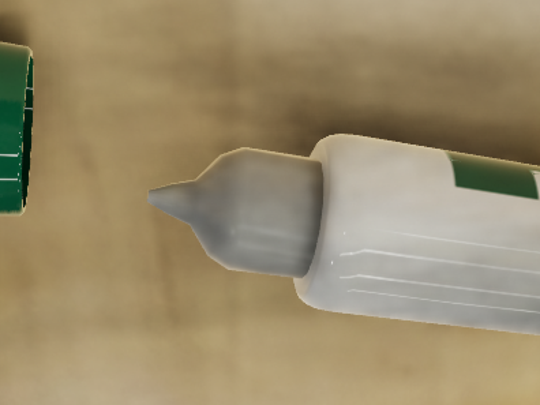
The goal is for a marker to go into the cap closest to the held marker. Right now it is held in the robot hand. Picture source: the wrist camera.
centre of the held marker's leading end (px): [147, 195]
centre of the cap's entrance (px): [27, 131]
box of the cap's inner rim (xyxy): [21, 55, 33, 208]
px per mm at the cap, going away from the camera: 0.7
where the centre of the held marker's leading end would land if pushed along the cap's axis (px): [26, 187]
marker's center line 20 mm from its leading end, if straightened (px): [363, 210]
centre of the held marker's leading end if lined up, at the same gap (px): [151, 142]
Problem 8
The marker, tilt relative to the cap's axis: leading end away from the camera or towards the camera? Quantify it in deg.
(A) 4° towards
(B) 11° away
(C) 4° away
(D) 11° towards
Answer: A
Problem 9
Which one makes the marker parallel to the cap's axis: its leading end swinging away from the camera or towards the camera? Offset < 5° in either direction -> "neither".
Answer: neither
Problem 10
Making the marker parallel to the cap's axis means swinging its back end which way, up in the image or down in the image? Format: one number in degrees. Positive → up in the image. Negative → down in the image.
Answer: 4
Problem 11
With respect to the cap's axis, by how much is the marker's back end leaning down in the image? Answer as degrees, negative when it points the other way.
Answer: 4
